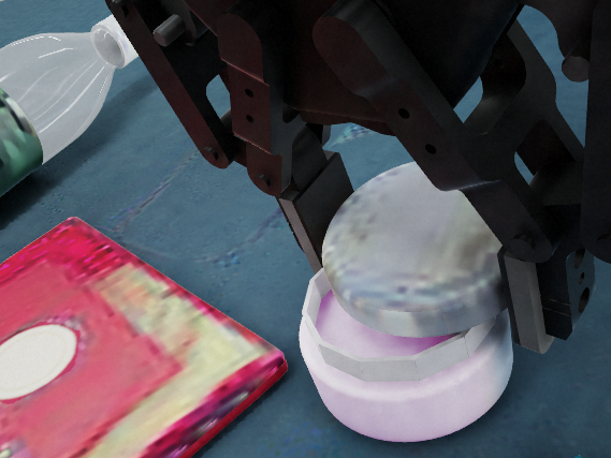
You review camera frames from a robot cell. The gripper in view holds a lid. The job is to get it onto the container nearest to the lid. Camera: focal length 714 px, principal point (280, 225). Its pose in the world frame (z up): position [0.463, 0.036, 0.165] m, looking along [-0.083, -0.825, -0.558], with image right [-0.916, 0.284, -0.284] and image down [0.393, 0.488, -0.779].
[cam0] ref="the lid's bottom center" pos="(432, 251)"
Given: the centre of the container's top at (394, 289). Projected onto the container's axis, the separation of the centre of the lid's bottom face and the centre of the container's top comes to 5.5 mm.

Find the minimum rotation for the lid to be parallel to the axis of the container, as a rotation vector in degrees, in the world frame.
[4, -5, 0]

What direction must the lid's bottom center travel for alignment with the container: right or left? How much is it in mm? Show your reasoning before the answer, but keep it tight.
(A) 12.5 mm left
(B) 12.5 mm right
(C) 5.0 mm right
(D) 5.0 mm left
Bottom at (432, 251), container at (394, 289)
Gap along the axis ≈ 5.5 mm
Pushed straight on, it lands at (435, 266)
Its miss has a component of 45.0 px right
Scale that way ≈ 3.59 px/mm
Offset = 45.0 / 3.59 = 12.5 mm
Answer: A

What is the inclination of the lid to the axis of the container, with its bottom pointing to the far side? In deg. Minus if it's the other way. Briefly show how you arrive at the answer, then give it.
If it were straight, the lid would be seen about 51° from end-on
It's seen about 46° from end-on
Its back end leans 51 - 46 = 5° to the near side, so its bottom points to the far side
Answer: 5

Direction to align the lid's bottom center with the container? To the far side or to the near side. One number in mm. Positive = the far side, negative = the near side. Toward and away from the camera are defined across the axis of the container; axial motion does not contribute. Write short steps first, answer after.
Bottom at (432, 251), container at (394, 289)
Gap along the axis ≈ 5.5 mm
Pushed straight on, it lands at (435, 266)
Its miss has a component of 14.2 px to the far side
Scale that way ≈ 2.34 px/mm
Offset = 14.2 / 2.34 = 6.1 mm
Answer: -6.1

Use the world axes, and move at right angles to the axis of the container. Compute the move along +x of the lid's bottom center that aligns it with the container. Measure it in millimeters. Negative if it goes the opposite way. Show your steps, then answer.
Move right ≈ -12.5 mm, along [-0.96, 0.30, 0.00]
Move to the far side ≈ -6.1 mm, along [-0.30, -0.96, 0.00]
x: -12.5 × -0.96 + -6.1 × -0.3 = 13.8 mm
Answer: 13.8

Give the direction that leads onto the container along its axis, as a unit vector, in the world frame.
[0.00, 0.00, -1.00]
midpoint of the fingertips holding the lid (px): (435, 285)
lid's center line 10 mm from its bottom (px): (424, 226)
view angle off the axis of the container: 48°
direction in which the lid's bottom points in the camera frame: [0.34, 0.71, 0.62]
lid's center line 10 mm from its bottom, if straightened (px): (426, 223)
